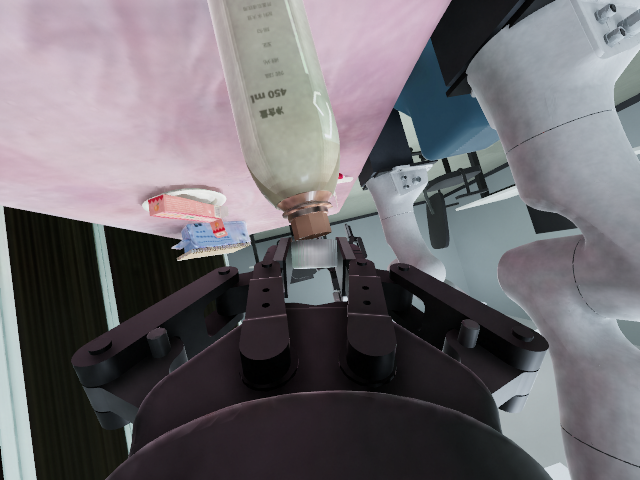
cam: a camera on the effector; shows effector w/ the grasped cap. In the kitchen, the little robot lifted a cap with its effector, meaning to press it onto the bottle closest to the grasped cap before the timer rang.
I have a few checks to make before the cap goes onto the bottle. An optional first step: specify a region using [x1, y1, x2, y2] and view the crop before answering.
[250, 220, 350, 320]
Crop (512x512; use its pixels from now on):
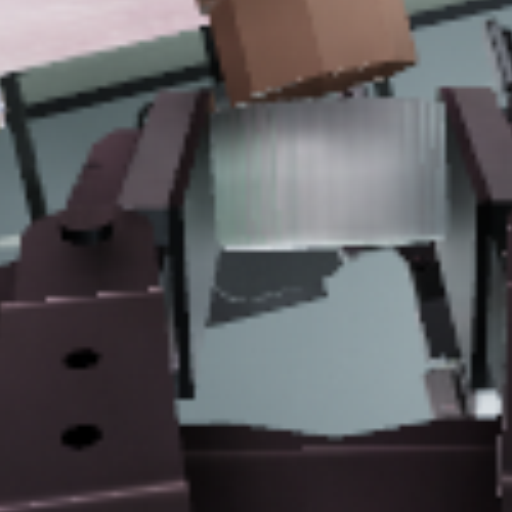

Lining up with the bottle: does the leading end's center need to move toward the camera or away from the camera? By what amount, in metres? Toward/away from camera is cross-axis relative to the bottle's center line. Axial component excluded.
Unclear from this view: somewhere between 0.0140 m toward and 0.0100 m away. A closer look or another angle would help.

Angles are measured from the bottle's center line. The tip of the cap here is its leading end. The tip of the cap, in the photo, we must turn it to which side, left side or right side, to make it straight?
left

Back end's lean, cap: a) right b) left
b

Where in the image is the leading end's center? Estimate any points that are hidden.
(328, 110)

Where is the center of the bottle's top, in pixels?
(325, 85)

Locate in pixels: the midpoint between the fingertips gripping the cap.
(326, 180)

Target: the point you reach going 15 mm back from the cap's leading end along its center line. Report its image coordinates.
(333, 233)

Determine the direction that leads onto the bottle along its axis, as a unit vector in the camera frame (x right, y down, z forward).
[-0.24, -0.97, 0.09]

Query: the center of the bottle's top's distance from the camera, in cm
15.3 cm

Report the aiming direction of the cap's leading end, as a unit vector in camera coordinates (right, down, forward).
[-0.04, -0.99, 0.10]

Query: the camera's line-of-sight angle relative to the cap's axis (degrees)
85°

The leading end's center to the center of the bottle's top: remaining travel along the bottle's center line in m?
0.0030 m

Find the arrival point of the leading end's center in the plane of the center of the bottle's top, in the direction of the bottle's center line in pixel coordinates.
(322, 86)
